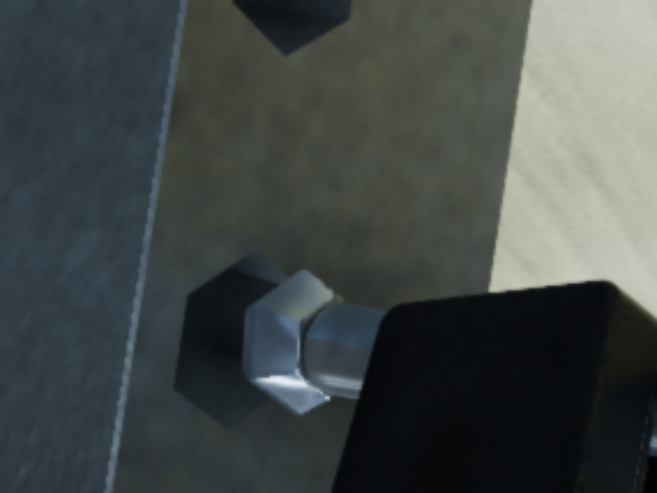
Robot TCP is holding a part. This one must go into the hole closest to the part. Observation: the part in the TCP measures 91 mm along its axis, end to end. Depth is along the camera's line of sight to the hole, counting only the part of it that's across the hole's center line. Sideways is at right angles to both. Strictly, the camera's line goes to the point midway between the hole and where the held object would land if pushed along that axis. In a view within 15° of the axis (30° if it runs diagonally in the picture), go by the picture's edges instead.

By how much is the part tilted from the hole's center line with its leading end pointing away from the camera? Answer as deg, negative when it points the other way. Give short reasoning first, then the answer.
If it were straight, the part would be seen about 46° from end-on
It's seen about 39° from end-on
Its tail end leans 46 - 39 = 7° closer to the camera, so its leading end points farther from the camera
Answer: 7

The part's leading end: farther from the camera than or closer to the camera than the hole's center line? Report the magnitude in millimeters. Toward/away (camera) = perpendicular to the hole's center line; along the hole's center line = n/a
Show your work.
Leading end at (278,338), hole at (242,339)
Gap along the axis ≈ 6.7 mm
Pushed straight in, it lands at (227,319)
Its miss has a component of 20.4 px closer to the camera
Scale that way ≈ 7.81 px/mm
Offset = 20.4 / 7.81 = 2.6 mm
Answer: closer, 2.6 mm

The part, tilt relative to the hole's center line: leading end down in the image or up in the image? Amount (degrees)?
down, 6 deg

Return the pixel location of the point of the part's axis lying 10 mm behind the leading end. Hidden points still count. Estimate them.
(353,351)

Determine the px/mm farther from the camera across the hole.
7.7

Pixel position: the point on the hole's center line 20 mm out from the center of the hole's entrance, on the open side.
(403,399)

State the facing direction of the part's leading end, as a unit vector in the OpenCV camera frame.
[-0.62, 0.06, 0.78]

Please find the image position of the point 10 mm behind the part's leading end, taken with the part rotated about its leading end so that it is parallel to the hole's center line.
(360,367)

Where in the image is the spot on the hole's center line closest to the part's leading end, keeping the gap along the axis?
(293,358)
